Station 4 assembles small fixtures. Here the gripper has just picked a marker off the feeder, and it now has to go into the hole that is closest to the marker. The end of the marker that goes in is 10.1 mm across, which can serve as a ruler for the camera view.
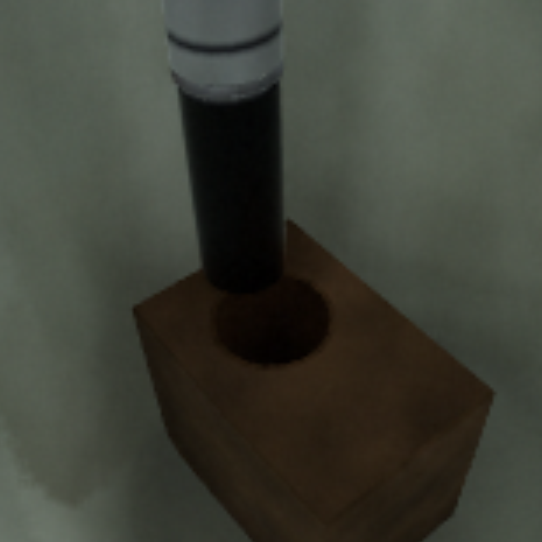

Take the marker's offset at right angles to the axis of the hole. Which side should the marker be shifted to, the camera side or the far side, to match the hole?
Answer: The camera side, 6.2 mm.
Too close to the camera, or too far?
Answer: Too far.
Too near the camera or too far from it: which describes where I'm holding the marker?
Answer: Too far from it.
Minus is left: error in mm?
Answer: -2.8 mm
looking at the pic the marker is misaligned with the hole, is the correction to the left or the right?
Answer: to the right
